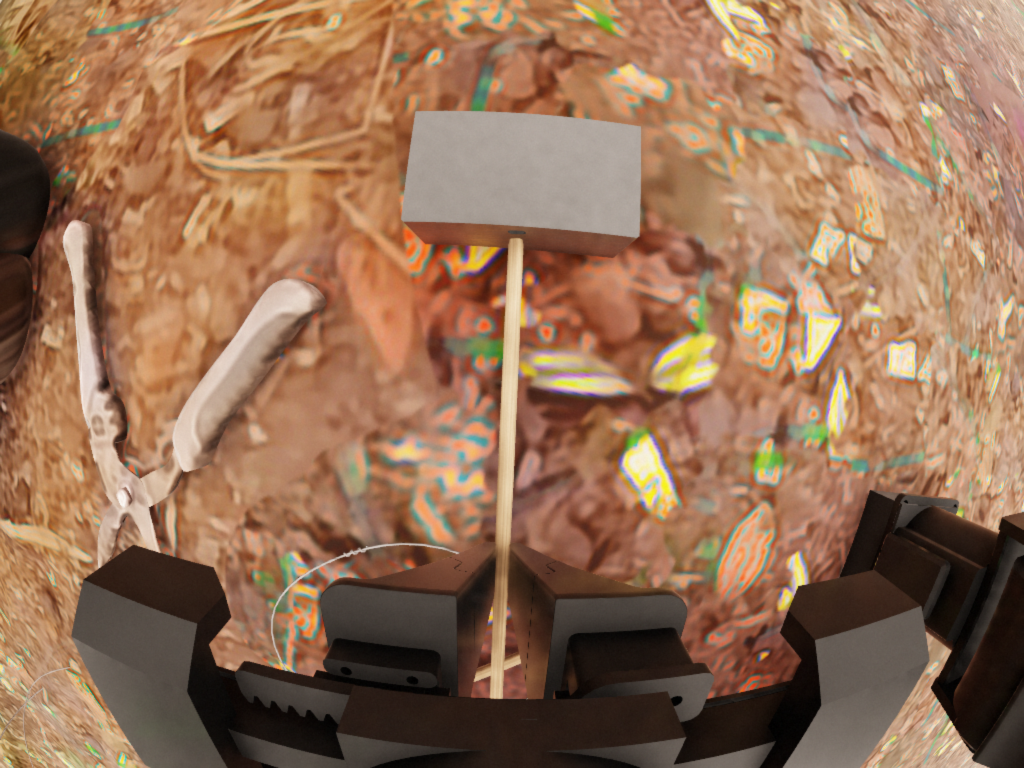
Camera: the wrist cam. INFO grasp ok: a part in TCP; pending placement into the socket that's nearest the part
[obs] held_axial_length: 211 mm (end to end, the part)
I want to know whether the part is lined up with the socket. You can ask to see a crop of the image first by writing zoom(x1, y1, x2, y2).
zoom(440, 210, 550, 320)
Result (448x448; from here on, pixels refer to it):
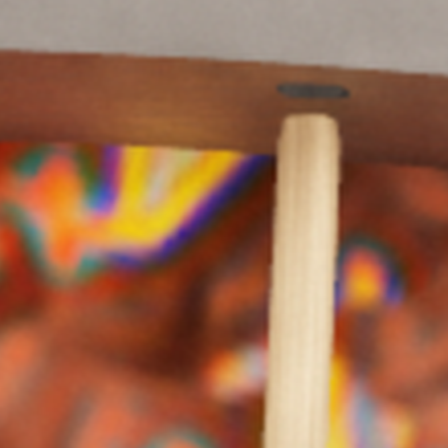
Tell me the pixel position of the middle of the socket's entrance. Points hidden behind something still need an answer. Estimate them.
(313, 91)
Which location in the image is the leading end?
(310, 122)
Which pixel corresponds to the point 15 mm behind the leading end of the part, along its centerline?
(302, 294)
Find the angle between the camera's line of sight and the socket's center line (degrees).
76
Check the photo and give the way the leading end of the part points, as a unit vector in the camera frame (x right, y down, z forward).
[0.04, -1.00, 0.00]
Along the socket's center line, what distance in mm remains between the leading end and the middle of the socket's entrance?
1 mm
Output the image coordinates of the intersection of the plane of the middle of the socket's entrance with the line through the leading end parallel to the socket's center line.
(310, 112)
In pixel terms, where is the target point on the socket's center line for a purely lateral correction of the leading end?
(312, 101)
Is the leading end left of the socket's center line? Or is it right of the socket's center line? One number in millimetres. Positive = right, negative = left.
0
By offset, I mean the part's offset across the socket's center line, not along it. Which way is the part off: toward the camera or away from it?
Away from the camera, 8 mm.
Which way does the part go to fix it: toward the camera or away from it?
Toward the camera, 8 mm.
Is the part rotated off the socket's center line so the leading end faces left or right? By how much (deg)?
2° left
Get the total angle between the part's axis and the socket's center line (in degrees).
6
